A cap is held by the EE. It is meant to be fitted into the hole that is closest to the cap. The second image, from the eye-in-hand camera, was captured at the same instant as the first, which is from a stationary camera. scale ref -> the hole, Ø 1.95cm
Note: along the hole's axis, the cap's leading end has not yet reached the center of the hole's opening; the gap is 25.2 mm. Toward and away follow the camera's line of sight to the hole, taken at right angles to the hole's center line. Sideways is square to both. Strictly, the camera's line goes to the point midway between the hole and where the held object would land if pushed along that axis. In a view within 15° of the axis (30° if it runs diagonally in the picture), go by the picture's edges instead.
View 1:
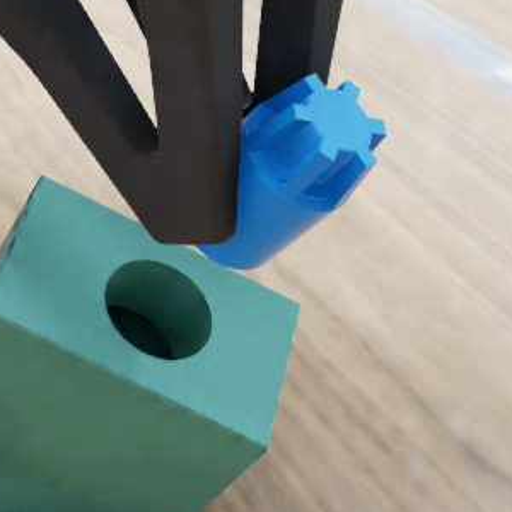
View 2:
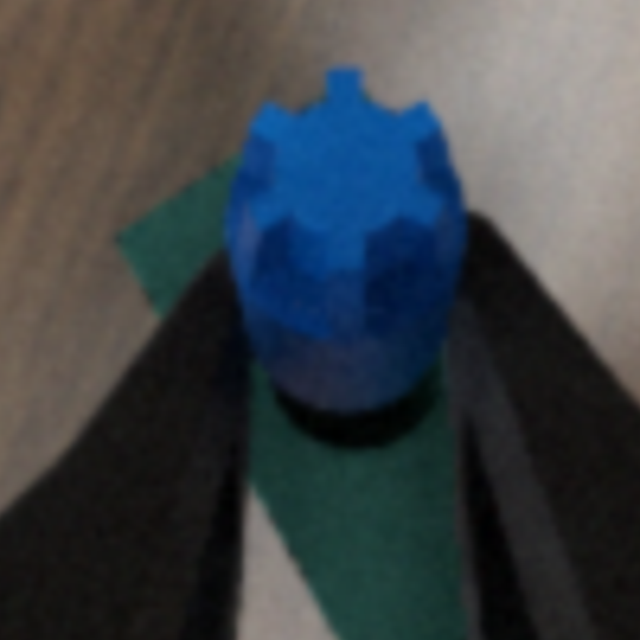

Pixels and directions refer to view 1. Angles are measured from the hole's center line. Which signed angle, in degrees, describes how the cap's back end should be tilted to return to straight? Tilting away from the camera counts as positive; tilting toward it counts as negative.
+3°

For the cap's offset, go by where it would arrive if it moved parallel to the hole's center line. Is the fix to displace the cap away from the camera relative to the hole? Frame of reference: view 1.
No

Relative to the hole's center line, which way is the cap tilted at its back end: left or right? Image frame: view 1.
Right
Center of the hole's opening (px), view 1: (158, 308)
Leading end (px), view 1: (228, 218)
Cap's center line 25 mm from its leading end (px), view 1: (324, 133)
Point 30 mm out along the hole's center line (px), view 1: (242, 204)
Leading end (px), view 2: (347, 301)
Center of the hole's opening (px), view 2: (356, 343)
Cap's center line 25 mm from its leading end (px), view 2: (346, 184)
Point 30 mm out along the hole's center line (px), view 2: (353, 283)
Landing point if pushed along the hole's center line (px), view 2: (350, 349)
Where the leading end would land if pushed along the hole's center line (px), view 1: (159, 305)
